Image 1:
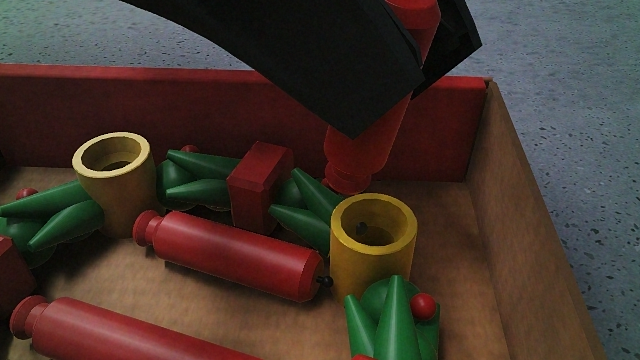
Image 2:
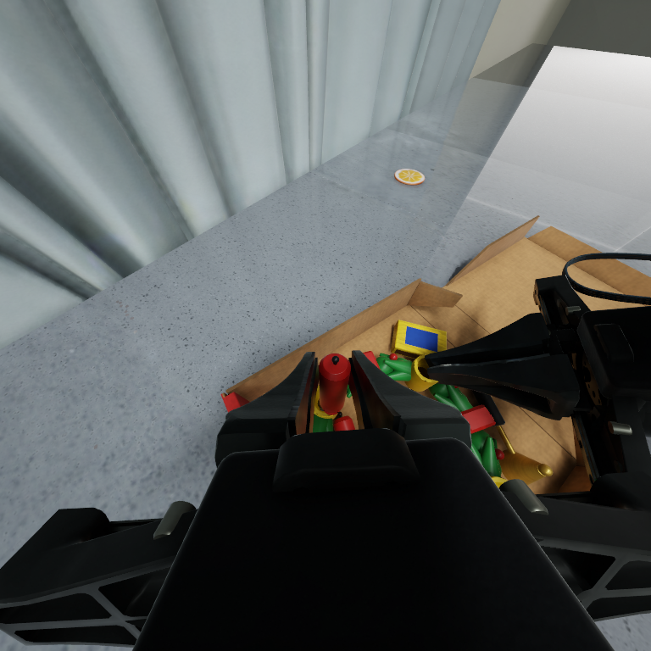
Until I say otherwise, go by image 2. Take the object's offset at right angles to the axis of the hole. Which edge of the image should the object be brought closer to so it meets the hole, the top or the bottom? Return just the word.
top

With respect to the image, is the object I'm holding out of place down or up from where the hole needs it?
down

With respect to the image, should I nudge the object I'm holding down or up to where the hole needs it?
up

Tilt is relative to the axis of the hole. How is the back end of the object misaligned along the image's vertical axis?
Tilted up

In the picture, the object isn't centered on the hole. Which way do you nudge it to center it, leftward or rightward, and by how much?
Leftward, 3 mm
